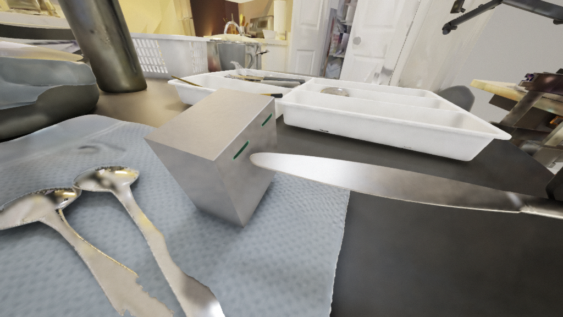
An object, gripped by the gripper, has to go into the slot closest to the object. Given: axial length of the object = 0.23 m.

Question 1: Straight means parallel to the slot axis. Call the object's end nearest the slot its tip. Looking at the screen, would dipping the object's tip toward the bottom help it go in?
No

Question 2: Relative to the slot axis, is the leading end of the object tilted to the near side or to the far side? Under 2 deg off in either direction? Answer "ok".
Near side

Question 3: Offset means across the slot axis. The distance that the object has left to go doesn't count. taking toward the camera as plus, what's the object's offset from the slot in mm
-5.0 mm

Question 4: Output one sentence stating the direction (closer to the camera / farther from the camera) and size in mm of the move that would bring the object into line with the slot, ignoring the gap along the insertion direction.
Move it 5.0 mm closer to the camera.

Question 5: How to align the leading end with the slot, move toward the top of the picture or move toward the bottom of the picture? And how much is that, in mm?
2.2 mm up

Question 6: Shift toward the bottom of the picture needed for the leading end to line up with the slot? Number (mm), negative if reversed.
-2.2
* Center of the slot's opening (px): (241, 150)
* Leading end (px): (249, 157)
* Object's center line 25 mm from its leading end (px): (299, 166)
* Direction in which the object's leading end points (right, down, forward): [-0.98, -0.17, 0.11]
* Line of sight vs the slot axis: 60 deg
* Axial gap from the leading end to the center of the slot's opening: 2.6 mm
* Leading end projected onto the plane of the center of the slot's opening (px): (245, 156)
